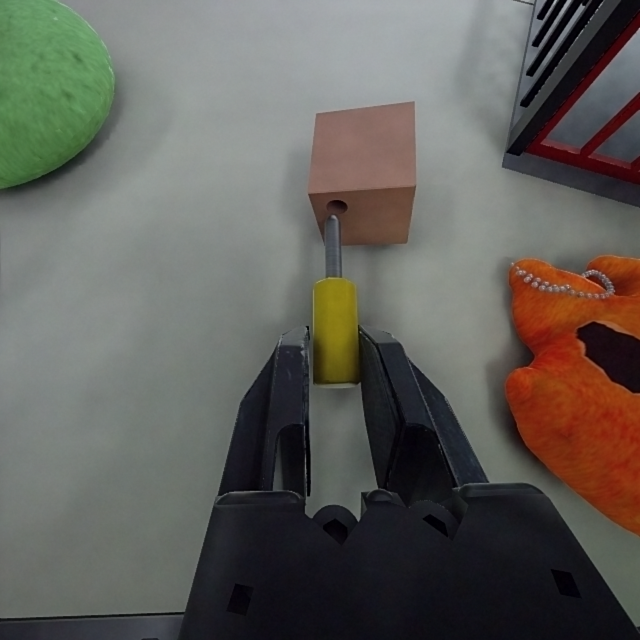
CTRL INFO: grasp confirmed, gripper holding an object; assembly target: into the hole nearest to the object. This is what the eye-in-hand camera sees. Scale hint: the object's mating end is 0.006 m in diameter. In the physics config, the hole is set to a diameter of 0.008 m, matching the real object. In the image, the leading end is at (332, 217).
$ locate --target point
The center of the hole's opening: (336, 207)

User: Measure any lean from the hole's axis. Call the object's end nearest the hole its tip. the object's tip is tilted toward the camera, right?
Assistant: no

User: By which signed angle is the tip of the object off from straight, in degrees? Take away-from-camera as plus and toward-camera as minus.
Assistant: +2°

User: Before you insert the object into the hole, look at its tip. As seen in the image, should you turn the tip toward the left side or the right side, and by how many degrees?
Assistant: The right side, 5 degrees

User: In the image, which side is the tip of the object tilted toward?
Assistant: Left

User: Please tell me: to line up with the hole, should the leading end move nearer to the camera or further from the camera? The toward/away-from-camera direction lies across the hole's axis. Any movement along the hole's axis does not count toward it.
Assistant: nearer

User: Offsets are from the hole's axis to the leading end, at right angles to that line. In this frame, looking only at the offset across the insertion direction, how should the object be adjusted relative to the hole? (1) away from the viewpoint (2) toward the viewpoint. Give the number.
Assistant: 2
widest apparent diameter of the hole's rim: 22 px
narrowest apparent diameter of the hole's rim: 14 px
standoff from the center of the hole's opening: 2.5 mm
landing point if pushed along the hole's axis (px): (332, 212)
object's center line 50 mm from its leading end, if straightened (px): (322, 348)
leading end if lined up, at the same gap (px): (336, 212)
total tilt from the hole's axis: 5 degrees
